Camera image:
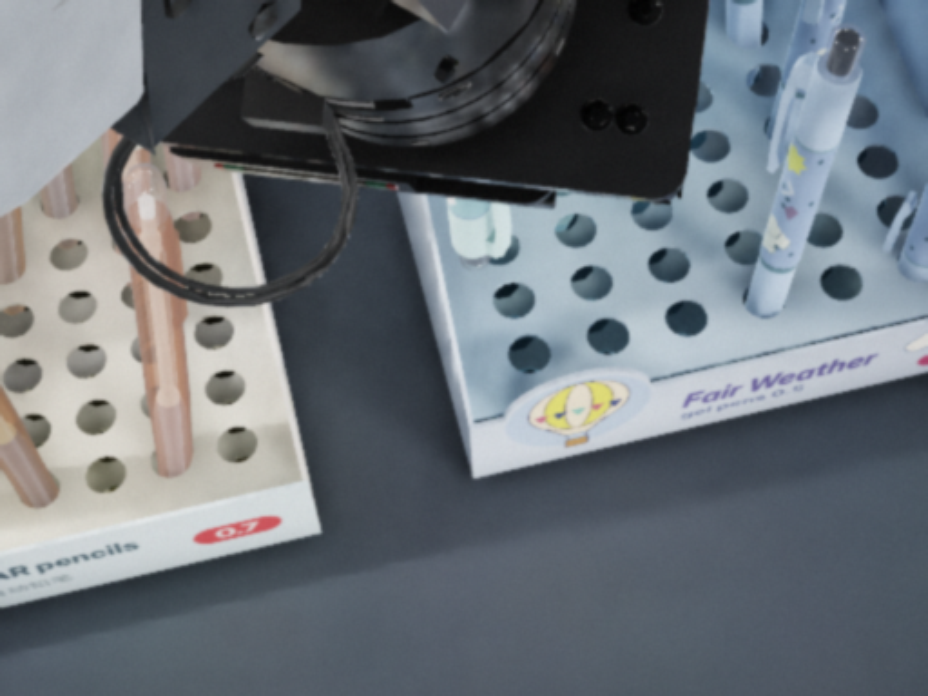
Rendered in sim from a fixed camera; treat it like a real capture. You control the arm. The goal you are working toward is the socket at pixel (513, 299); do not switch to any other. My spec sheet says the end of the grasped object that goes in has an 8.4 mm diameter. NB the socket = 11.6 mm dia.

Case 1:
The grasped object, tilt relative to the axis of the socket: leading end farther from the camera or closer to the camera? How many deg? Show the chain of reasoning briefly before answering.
If it were straight, the grasped object would be seen about 29° from end-on
It's seen about 24° from end-on
Its tail end leans 29 - 24 = 5° closer to the camera, so its leading end points farther from the camera
Final answer: 5 degrees farther
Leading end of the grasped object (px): x=475, y=258
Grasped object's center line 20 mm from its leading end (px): x=472, y=227
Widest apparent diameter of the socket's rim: 43 px
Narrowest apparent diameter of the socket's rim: 38 px
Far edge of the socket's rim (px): x=512, y=280
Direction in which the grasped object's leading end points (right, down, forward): [0.05, 0.36, 0.93]
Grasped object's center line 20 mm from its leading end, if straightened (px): x=472, y=221
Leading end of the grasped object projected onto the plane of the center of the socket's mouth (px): x=478, y=296
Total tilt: 5 degrees
